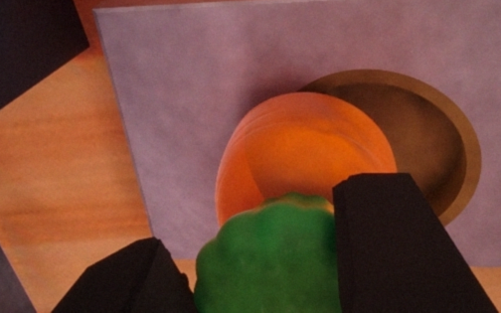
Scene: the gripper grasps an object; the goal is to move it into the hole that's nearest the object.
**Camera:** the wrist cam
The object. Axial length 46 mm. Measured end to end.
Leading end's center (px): [308, 171]
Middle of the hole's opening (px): [368, 165]
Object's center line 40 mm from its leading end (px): [289, 294]
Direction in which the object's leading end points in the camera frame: [0.12, -0.31, 0.94]
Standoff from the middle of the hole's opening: 6 mm
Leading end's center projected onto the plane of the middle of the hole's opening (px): [310, 156]

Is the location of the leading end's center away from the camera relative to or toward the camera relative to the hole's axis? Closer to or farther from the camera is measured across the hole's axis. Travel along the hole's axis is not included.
Toward

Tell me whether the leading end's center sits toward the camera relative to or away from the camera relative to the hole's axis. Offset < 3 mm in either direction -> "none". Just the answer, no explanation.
none

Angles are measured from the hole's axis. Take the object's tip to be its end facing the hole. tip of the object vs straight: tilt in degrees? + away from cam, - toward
+9°

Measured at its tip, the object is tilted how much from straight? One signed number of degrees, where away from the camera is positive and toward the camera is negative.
+9°

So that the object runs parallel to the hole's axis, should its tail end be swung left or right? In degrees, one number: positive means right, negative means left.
-1

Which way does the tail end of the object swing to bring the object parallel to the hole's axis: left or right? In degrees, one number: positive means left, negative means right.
1
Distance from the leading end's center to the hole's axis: 13 mm
